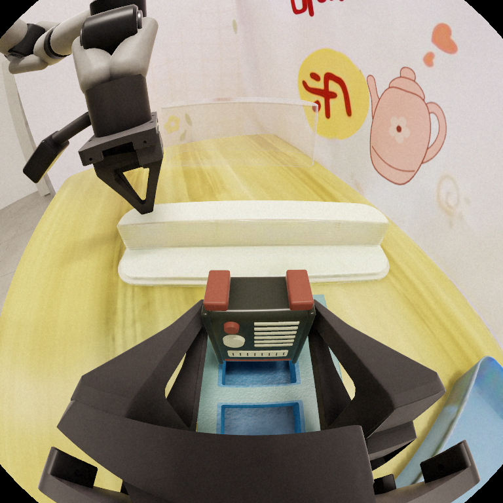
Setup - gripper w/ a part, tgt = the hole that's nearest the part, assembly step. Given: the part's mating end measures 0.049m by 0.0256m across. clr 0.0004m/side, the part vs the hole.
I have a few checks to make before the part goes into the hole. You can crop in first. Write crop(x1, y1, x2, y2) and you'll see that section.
crop(180, 260, 340, 420)
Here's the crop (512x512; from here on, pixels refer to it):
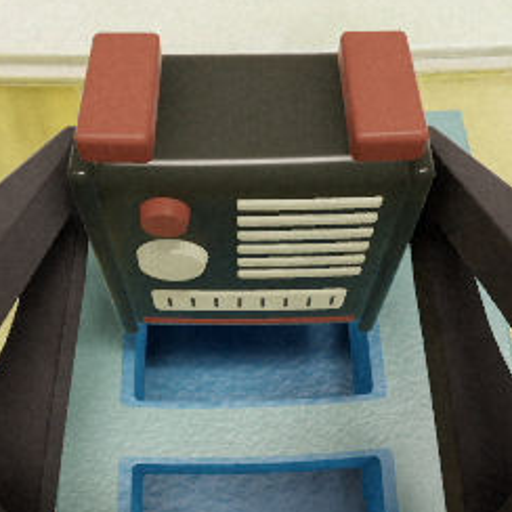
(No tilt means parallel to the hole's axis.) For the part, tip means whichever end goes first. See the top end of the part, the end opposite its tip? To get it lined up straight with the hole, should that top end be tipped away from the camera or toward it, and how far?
Toward the camera, 4 degrees.
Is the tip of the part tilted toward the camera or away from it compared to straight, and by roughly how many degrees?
Toward the camera, 4°
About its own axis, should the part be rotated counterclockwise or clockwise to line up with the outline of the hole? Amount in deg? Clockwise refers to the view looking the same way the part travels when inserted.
Counterclockwise, 1°
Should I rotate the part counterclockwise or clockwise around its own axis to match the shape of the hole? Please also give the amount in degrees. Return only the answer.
Counterclockwise, 1°
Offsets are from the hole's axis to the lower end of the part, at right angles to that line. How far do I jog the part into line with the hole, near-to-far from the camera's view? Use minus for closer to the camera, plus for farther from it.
-9.2 mm
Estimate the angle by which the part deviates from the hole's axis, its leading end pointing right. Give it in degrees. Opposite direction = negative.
2
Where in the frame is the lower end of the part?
(247, 283)
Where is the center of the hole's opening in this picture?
(252, 342)
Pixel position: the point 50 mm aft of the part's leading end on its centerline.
(250, 142)
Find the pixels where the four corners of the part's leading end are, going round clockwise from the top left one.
(134, 229), (359, 228), (370, 334), (124, 336)
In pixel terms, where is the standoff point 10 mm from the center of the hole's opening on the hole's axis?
(254, 329)
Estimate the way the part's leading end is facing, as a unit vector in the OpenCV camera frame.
[0.01, 0.76, 0.65]
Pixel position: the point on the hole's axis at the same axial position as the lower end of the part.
(254, 326)
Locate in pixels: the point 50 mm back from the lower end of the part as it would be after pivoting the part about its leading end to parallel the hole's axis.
(257, 162)
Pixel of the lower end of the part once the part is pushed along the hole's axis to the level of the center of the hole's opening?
(245, 302)
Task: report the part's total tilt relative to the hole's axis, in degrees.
4°
